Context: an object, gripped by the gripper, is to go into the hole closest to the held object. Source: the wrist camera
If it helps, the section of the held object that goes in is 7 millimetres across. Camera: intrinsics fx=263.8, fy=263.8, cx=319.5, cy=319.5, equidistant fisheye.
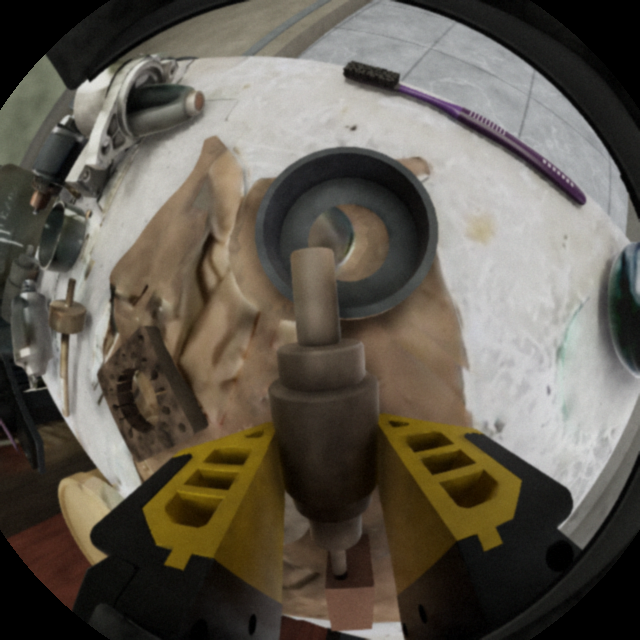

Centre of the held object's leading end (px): (339, 570)
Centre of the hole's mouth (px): (340, 575)
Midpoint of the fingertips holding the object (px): (327, 430)
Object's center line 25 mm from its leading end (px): (337, 543)
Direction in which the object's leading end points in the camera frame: [0.08, 1.00, 0.05]
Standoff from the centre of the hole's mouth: 1.6 mm
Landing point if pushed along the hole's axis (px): (339, 572)
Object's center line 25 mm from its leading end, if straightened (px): (336, 540)
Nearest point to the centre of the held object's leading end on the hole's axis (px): (340, 573)
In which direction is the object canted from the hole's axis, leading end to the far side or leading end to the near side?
Far side
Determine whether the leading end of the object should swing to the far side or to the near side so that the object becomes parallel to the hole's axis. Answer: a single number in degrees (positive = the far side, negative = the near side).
-5.2
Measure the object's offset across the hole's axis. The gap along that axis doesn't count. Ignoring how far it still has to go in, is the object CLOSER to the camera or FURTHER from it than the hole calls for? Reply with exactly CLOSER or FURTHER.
FURTHER
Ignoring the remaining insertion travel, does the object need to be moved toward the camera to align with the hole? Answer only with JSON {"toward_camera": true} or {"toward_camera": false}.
{"toward_camera": true}
